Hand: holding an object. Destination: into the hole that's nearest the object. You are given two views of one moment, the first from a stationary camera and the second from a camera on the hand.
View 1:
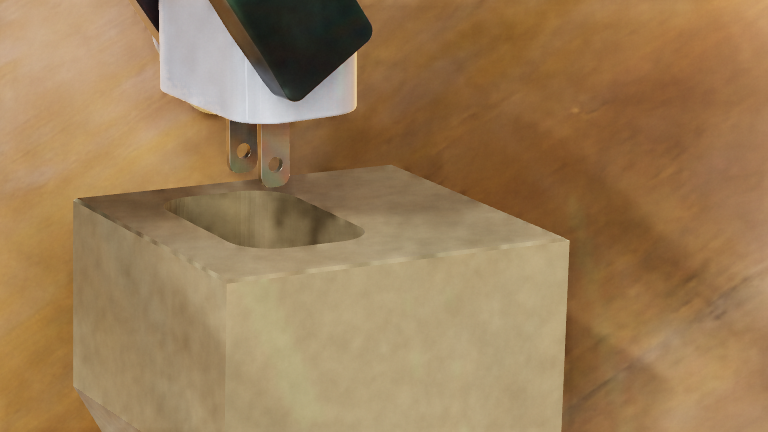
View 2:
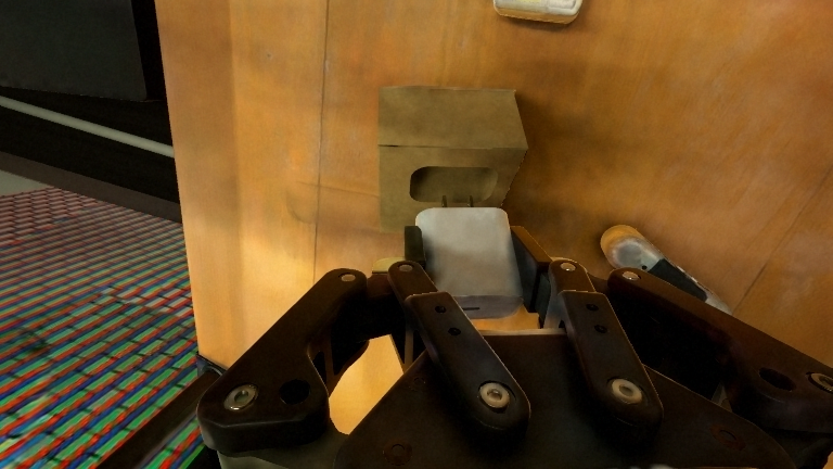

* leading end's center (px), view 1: (258, 179)
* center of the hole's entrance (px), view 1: (262, 218)
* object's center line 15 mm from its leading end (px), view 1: (257, 104)
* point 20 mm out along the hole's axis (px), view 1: (264, 118)
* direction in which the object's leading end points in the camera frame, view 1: [0.00, 0.96, 0.27]
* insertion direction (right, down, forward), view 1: [-0.03, 0.97, 0.25]
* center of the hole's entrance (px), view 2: (452, 185)
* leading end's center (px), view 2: (456, 197)
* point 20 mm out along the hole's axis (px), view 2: (456, 218)
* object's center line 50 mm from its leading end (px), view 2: (467, 291)
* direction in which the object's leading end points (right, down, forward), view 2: [-0.04, -0.84, 0.54]
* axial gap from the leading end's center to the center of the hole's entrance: 7.8 mm
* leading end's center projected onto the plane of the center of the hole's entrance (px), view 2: (455, 185)
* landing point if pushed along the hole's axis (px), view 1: (257, 217)

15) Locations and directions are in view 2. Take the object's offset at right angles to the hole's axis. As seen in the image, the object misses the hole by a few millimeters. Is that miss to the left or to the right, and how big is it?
To the right, 1.2 mm

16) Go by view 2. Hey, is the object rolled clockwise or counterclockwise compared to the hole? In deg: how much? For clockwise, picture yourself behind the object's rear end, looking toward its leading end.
counterclockwise, 2°

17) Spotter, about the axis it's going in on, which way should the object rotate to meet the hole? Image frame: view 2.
Clockwise

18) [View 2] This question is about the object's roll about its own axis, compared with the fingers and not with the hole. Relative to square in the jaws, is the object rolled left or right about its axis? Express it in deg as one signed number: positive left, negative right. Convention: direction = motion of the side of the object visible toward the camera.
+1

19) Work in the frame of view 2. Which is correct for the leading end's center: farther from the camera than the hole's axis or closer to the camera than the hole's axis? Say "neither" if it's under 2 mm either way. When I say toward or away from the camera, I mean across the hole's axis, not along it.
neither

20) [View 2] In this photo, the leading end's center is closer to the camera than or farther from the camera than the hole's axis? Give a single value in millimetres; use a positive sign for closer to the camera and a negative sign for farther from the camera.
+0.4

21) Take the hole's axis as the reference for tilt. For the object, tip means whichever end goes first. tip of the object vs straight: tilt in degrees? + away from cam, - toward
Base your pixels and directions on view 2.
+2°

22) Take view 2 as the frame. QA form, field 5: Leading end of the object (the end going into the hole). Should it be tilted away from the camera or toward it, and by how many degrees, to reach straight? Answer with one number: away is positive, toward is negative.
-2°

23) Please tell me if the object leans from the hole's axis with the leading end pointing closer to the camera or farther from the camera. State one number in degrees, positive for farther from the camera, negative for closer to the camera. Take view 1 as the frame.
+1
